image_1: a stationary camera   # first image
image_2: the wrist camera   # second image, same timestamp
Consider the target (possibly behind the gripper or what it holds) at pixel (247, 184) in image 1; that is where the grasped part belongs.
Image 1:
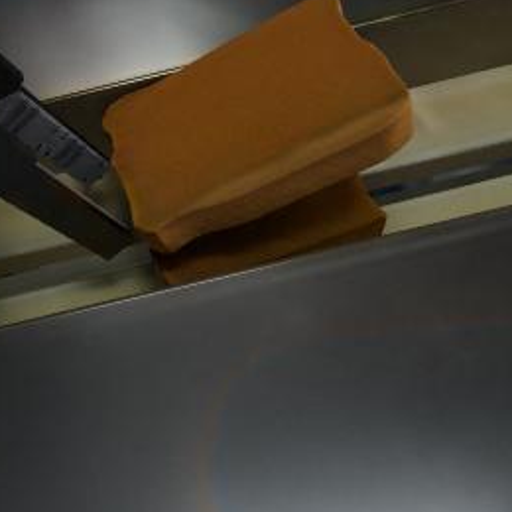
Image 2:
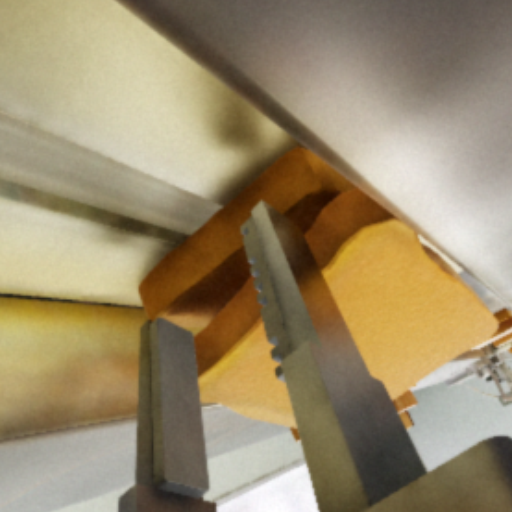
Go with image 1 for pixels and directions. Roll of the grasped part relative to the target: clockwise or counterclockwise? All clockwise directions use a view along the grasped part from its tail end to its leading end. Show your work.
Across its leading end, its midline runs from x=127, y=194 to x=378, y=72
Matched to the target, that would run from x=129, y=202 to x=373, y=66
So it's rolled about 5° clockwise
Answer: clockwise
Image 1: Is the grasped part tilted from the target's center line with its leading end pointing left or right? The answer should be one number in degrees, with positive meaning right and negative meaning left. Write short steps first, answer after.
Leading end at x=246, y=137
10 mm back along its center line: x=236, y=115
If it were straight, that would be at x=245, y=114
The difference has a component of 9.7 px left
At about 3.1 px/mm, that's 9.7 / 3.1 = 3.1 mm
Its tail end leans asin(3.1 / 10) = 18° that way, so its leading end points right
Answer: 18
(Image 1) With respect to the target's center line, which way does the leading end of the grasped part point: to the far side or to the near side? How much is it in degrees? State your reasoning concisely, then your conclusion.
Leading end at x=246, y=137
10 mm back along its center line: x=236, y=115
If it were straight, that would be at x=245, y=114
The difference has a component of 0.5 px to the far side
At about 2.11 px/mm, that's 0.5 / 2.11 = 0.2 mm
Its tail end leans asin(0.2 / 10) = 1° that way, so its leading end points to the near side
Answer: near side, 1 degree
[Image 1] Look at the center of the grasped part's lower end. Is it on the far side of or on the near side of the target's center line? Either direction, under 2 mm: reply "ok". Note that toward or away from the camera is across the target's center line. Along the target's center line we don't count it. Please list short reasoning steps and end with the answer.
Image 1: leading end at x=246, y=137, target at x=247, y=184
Image 2: leading end at x=337, y=324, target at x=299, y=276
Let g be the gap along the axis, d the offset away from image 1's camera, and s the offset to the right in image 1
s ≈ -0.2 mm
In image 1 it looks 15.8 mm out along the axis: 0.67 g + 0.75 d = 15.8
In image 2 it looks 18.6 mm out along the axis: 0.95 g - 0.02 d + 0.31 s = 18.6
Solving: g = 19.7 mm, d = 3.5 mm
Answer: far side
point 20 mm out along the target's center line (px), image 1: x=246, y=144
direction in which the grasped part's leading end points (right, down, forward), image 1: [0.43, 0.54, 0.73]
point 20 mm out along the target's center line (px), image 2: x=327, y=330
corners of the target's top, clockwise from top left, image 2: x=139, y=331, x=323, y=183, x=428, y=232, x=287, y=326
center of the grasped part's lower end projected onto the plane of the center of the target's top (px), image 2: x=309, y=271
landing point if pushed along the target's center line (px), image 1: x=246, y=176
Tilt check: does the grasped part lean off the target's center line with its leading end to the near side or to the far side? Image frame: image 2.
far side
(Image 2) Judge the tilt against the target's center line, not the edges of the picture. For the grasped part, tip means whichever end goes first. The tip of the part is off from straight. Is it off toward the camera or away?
away
